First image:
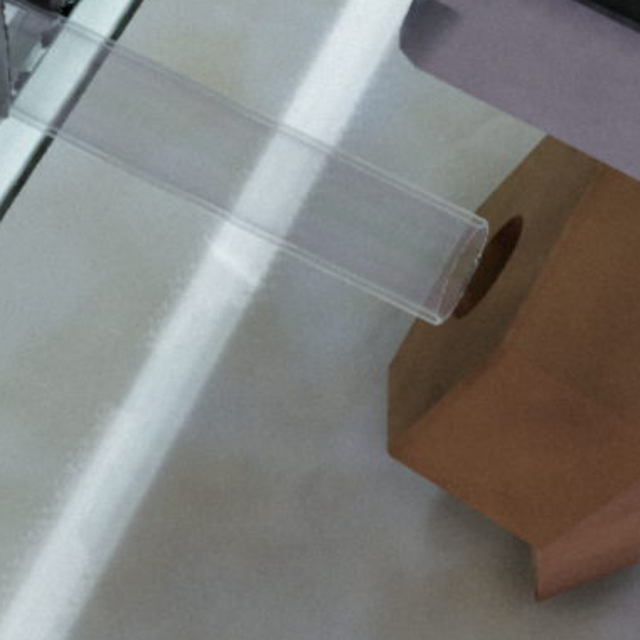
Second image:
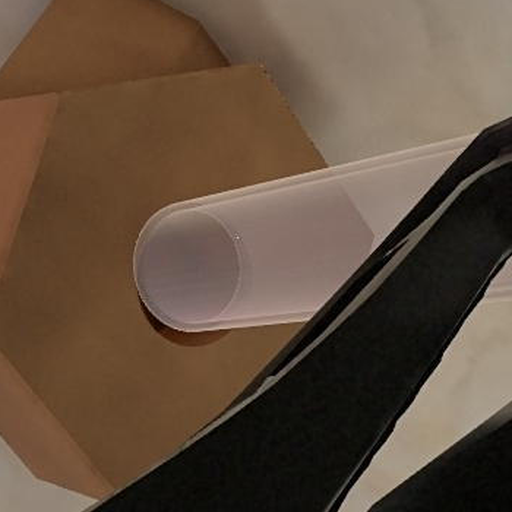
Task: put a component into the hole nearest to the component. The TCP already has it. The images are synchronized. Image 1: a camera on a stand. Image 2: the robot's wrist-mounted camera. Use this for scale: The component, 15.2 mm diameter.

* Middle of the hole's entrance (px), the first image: (487, 266)
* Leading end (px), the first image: (461, 272)
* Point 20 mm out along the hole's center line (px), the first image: (360, 185)
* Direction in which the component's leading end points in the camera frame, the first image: [0.90, 0.44, 0.03]
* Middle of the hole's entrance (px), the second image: (196, 279)
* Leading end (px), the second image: (190, 266)
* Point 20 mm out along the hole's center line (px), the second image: (293, 286)
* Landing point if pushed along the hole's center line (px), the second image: (177, 265)
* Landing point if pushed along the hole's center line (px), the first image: (479, 284)

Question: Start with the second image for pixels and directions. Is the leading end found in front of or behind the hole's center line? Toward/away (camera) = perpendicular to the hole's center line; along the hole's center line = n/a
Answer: In front

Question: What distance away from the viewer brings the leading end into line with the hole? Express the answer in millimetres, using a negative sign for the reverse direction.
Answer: 2.7

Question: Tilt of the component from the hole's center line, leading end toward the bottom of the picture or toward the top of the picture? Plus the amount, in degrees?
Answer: 7 degrees down

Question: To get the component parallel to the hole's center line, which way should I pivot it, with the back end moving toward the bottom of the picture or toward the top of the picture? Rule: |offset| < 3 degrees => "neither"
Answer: Down

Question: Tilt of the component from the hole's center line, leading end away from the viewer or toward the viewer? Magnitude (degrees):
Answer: 2 degrees away

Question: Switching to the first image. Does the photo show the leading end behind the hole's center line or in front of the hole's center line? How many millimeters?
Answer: 1.6 mm in front

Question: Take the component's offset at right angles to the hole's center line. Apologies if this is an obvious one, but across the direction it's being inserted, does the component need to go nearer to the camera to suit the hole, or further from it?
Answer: further

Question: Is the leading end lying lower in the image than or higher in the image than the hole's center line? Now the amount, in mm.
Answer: 2.5 mm lower

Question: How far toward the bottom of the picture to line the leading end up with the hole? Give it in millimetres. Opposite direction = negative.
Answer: -2.5
